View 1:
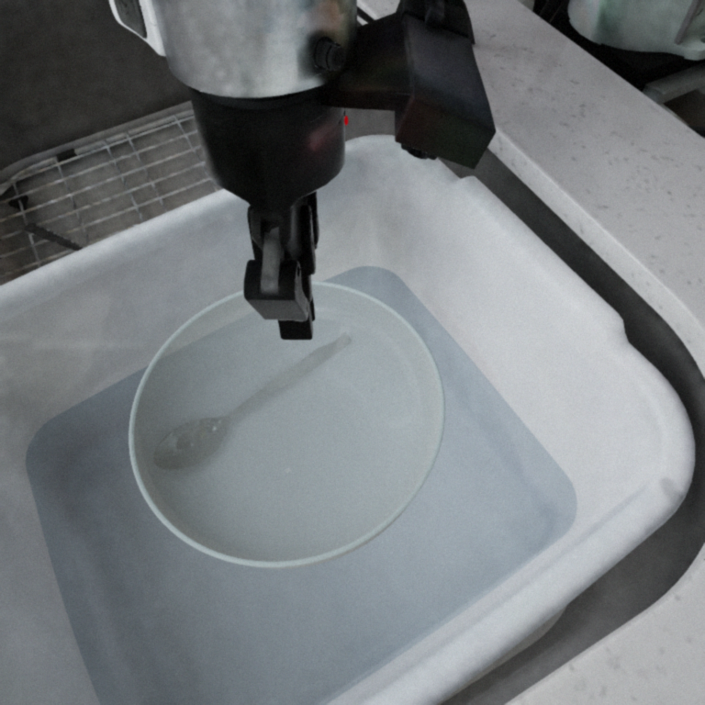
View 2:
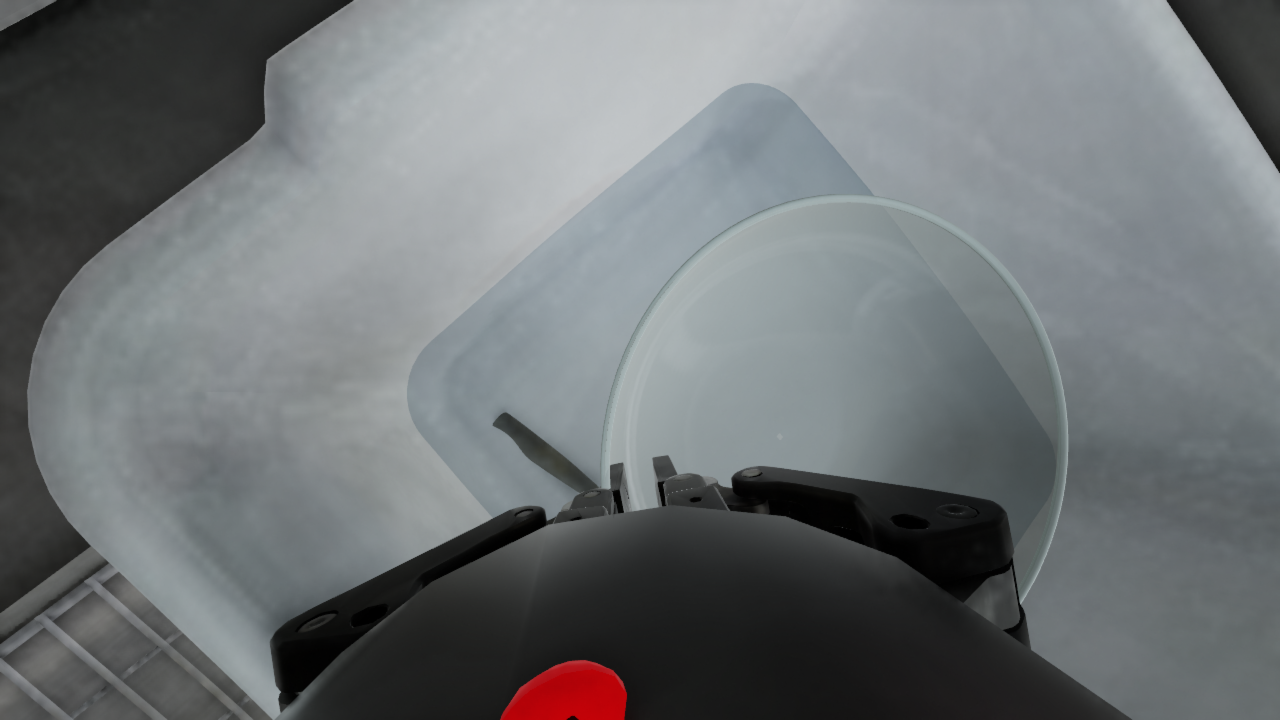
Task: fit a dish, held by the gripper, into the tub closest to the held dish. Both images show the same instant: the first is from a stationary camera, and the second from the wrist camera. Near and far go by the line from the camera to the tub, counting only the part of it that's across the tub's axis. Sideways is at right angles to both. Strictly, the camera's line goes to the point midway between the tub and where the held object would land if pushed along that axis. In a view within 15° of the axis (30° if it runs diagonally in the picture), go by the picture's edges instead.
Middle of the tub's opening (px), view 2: [792, 439]
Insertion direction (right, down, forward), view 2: [-0.18, 0.01, 0.98]
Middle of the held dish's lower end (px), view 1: [302, 448]
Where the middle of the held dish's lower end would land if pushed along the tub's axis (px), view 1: [302, 450]
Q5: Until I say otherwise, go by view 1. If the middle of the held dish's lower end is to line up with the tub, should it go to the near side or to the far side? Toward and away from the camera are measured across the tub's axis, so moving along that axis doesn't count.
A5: Near side
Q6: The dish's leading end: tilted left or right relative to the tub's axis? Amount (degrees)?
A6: 1° right
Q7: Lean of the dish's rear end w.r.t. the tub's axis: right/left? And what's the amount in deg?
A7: 1° left
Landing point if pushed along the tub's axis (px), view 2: [766, 424]
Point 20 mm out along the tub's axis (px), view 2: [814, 446]
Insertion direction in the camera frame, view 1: [0.05, 0.53, 0.84]
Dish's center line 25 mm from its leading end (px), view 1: [296, 433]
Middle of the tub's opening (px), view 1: [285, 468]
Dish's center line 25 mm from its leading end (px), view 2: [796, 434]
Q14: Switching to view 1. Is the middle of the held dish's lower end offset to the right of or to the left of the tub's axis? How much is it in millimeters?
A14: 14.5 mm right
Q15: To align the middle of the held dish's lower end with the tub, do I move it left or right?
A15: Left
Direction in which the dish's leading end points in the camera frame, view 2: [-0.19, -0.01, 0.98]
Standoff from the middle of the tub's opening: 3.3 mm
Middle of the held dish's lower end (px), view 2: [769, 425]
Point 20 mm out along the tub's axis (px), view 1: [281, 456]
